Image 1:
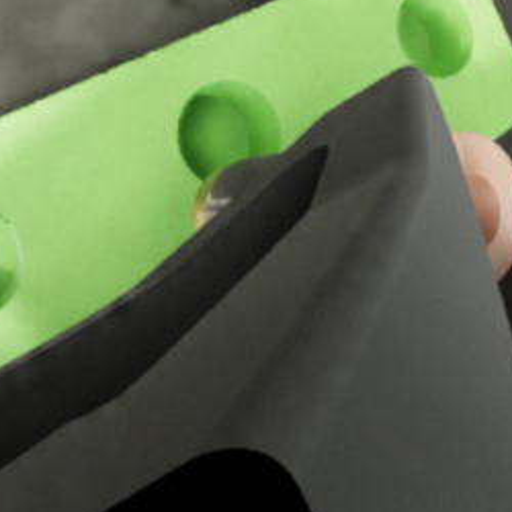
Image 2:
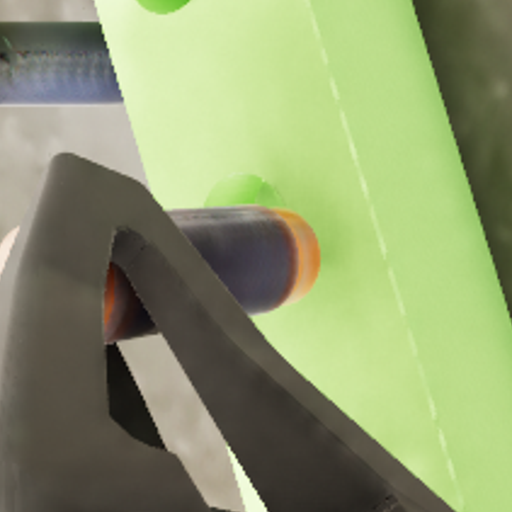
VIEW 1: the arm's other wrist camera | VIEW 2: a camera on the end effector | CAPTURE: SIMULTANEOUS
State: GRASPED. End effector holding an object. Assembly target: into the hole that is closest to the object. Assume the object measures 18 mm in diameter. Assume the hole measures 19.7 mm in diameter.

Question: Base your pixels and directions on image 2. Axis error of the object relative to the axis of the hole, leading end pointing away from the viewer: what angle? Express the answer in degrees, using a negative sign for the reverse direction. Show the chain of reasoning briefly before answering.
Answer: If it were straight, the object would be seen about 36° from end-on
It's seen about 34° from end-on
Its tail end leans 36 - 34 = 2° toward the viewer, so its leading end points away from the viewer
Answer: +2

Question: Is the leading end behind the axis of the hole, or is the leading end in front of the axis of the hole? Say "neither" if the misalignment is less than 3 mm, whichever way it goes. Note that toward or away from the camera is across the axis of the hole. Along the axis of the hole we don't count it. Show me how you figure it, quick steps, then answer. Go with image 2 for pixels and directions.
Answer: Image 2: leading end at (280, 256), hole at (243, 227)
Image 1: leading end at (237, 213), hole at (230, 134)
Let g be the gap along the axis, d the offset away from image 2's camera, and s the offset downward in image 2
s ≈ 6.3 mm
In image 2 it looks -5.2 mm out along the axis: 0.61 g + 0.79 d - 0.02 s = -5.2
In image 1 it looks 12.9 mm across the axis (down is positive): -1.0 d + 0.03 s = 12.9
Solving: g = 8.1 mm, d = -12.7 mm
Answer: In front

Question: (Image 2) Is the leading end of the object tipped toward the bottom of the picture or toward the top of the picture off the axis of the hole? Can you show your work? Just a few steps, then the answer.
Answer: Leading end at (280, 256)
30 mm back along its center line: (167, 270)
If it were straight, that would be at (164, 282)
The difference has a component of 11.1 px toward the top of the picture
At about 6.73 px/mm, that's 11.1 / 6.73 = 1.6 mm
Its tail end leans asin(1.6 / 30) = 3° that way, so its leading end points toward the bottom of the picture
Answer: Down
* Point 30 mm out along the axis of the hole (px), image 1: (300, 112)
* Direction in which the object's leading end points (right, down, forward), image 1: [-0.39, 0.17, 0.90]
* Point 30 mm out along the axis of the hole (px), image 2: (132, 247)
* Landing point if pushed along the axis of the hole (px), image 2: (307, 250)
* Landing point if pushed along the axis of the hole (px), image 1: (222, 213)
